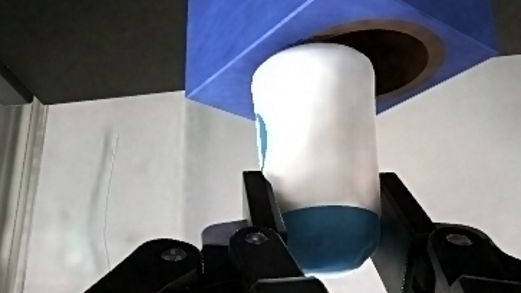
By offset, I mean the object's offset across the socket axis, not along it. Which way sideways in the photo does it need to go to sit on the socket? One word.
right
